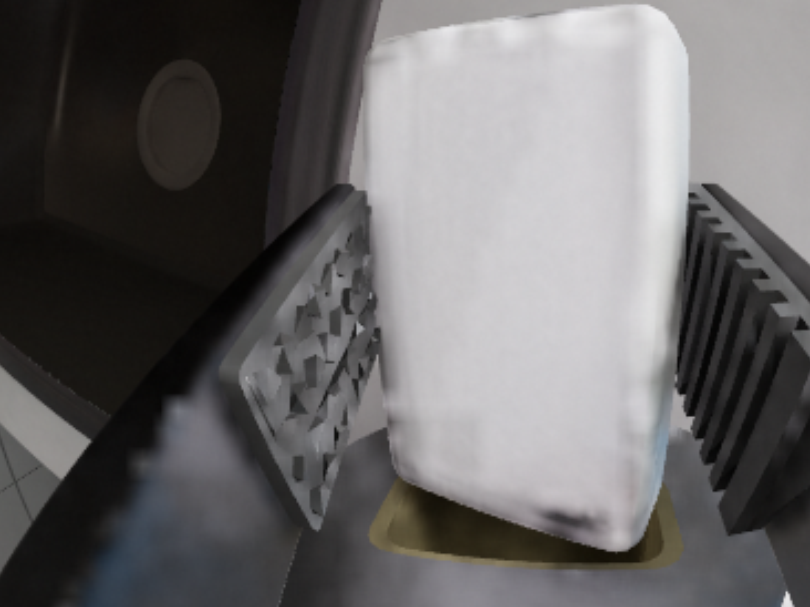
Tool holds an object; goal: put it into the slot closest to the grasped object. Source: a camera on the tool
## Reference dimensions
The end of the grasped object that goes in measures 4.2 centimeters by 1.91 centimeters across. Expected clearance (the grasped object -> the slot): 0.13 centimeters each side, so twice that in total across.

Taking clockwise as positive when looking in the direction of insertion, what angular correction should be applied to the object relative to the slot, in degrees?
-20°
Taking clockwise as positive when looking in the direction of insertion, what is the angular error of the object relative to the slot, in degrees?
20°
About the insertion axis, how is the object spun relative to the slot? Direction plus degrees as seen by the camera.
CW 20°
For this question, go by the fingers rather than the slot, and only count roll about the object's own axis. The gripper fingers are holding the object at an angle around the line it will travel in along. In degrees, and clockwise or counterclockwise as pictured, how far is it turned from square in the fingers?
27 degrees, clockwise
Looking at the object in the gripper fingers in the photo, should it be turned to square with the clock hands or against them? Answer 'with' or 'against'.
against
